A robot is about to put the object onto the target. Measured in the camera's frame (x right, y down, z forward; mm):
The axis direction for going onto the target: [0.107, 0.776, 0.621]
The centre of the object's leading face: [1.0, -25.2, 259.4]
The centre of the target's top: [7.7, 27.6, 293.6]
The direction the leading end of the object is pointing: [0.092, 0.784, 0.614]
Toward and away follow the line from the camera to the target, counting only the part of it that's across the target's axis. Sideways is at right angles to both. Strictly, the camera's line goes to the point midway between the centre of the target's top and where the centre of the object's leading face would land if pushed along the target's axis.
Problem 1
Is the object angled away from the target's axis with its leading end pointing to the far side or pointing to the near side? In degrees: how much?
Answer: Near side, 0.5°
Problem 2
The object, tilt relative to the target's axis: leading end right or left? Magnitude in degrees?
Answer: Left, 0.9°
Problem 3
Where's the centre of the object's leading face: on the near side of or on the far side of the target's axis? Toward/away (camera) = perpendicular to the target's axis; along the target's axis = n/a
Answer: Far side
